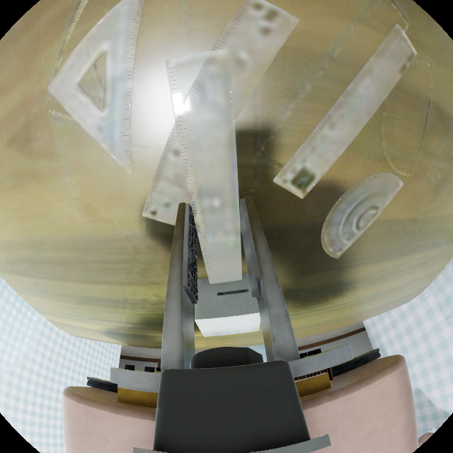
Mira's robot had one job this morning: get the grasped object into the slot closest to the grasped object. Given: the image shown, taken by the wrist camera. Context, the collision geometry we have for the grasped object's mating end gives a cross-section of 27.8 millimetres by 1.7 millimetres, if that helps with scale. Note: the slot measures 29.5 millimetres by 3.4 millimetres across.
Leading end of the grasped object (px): (225, 281)
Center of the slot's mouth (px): (233, 292)
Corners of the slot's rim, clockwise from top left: (217, 292), (248, 288), (249, 291), (217, 295)
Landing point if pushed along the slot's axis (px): (227, 293)
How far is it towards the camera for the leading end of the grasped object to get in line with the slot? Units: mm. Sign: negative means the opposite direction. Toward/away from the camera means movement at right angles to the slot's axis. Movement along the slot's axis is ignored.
0.0
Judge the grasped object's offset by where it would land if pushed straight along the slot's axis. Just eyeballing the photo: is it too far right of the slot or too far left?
It's too far left.
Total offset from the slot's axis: 5.1 mm
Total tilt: 1°
